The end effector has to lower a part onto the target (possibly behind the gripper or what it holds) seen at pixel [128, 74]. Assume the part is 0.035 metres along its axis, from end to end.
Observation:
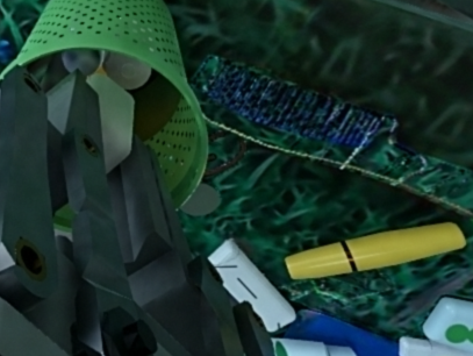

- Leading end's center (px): [102, 101]
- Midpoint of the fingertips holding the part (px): [93, 132]
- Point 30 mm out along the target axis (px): [127, 106]
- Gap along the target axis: 28 mm
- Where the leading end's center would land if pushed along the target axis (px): [106, 71]
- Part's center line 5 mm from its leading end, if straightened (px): [101, 107]

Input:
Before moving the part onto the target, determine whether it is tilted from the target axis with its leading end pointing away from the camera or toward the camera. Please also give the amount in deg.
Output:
Toward, 1°

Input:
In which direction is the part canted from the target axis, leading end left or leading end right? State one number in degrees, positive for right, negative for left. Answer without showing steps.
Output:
1
